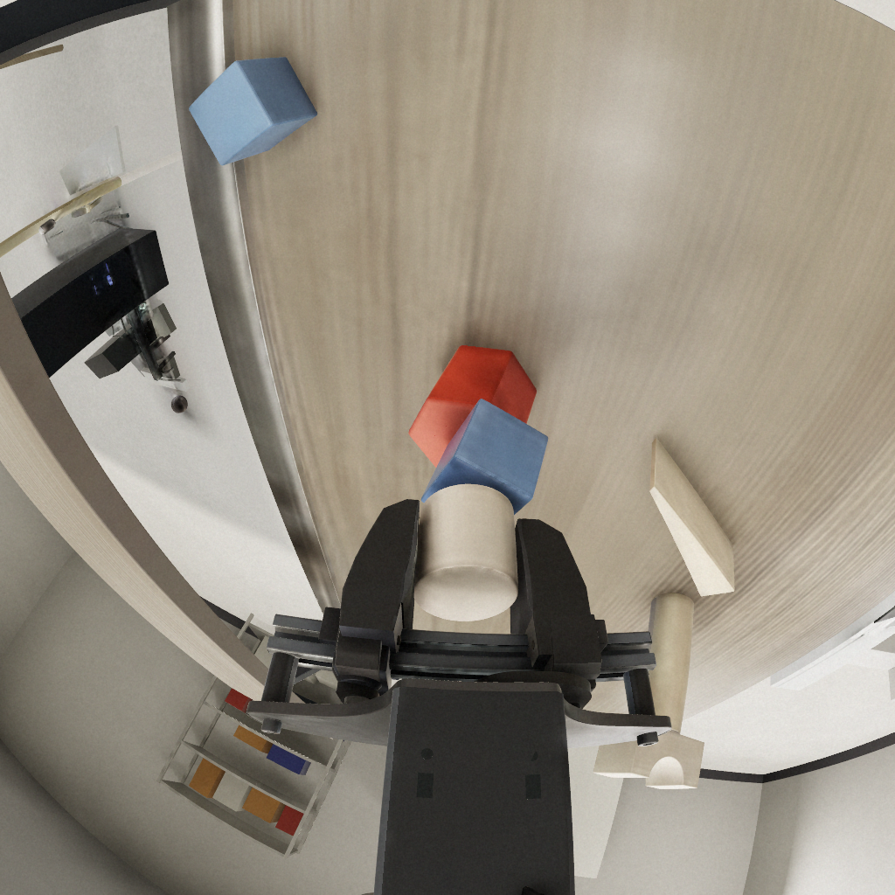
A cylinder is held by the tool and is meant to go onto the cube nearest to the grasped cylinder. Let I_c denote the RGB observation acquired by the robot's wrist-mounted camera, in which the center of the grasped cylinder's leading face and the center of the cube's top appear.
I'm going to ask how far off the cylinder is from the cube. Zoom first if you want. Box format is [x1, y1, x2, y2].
[360, 410, 570, 620]
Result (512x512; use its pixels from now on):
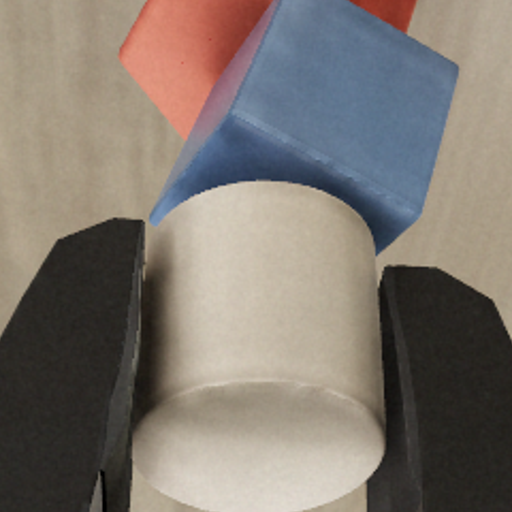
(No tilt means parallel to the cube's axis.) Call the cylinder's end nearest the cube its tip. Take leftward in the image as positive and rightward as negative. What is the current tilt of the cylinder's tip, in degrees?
16°
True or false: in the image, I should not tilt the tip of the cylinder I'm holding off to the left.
True
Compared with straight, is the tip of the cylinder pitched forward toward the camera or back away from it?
The tip is pitched back away from the camera.
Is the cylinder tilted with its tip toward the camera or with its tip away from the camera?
It's tilted 8° with its tip away from the camera.
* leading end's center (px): (261, 260)
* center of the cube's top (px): (274, 222)
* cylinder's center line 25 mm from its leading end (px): (260, 424)
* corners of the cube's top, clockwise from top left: (228, 107), (423, 219), (312, 317), (143, 224)
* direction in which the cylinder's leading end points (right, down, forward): [0.03, -0.65, 0.76]
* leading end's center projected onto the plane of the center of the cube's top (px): (276, 222)
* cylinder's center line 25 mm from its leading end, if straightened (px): (195, 423)
